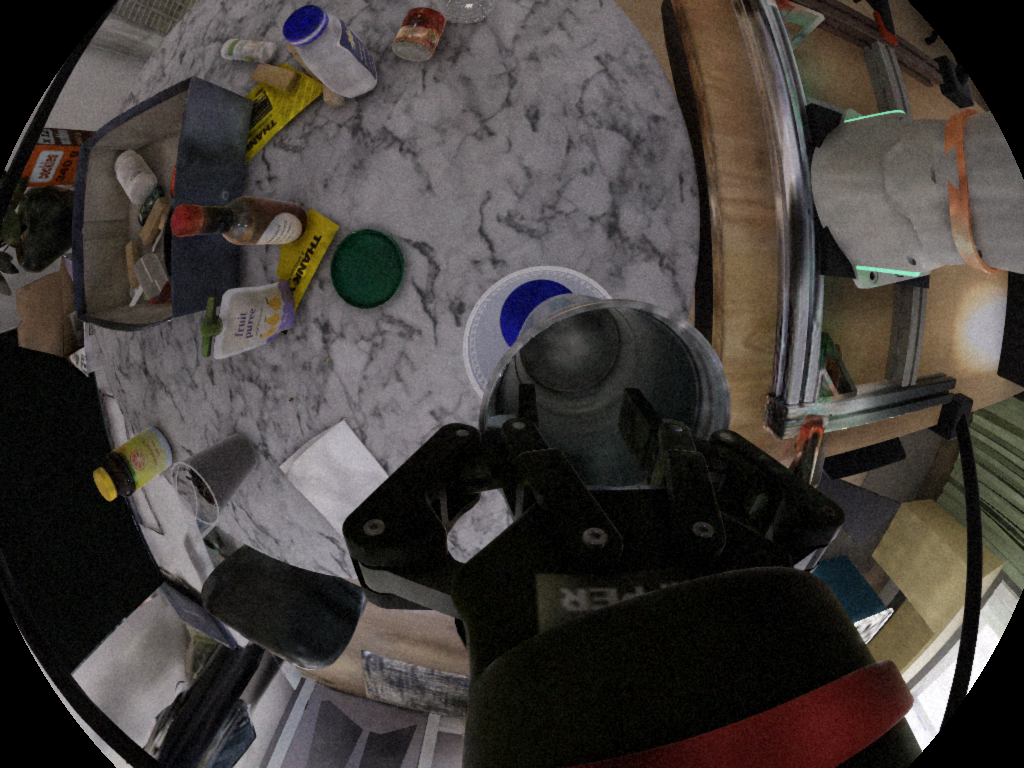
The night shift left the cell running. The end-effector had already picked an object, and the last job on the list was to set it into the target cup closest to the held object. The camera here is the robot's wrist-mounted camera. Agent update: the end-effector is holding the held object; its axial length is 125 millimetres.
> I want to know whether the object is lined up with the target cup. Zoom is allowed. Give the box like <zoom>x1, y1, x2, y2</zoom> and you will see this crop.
<zoom>340, 80, 740, 480</zoom>
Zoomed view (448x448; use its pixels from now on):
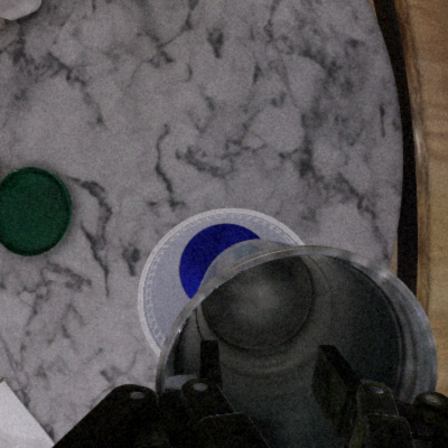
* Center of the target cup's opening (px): [231, 303]
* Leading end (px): [257, 295]
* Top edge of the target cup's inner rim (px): [233, 212]
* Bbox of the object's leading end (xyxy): [203, 240, 310, 346]
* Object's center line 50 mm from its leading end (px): [271, 324]
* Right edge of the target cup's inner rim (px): [320, 305]
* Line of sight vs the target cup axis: 14°
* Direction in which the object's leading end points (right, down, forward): [0.01, -0.37, 0.93]
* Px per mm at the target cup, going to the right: 1.6
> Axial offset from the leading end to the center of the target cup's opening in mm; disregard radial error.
Hard to tell when looking along the axis: probably 0 to 25 mm. A look from the side would help.
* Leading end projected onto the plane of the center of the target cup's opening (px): [256, 292]
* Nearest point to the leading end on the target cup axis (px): [232, 307]
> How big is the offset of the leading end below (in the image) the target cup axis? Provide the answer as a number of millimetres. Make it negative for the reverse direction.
-7.5
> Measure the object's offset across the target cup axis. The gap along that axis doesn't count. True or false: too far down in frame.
False
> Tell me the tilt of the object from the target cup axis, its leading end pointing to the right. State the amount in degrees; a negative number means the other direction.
-2
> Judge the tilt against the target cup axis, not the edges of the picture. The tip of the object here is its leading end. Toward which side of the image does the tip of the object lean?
Left
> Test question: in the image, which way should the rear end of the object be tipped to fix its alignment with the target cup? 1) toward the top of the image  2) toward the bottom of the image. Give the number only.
1
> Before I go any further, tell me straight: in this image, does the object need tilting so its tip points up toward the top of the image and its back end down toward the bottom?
No
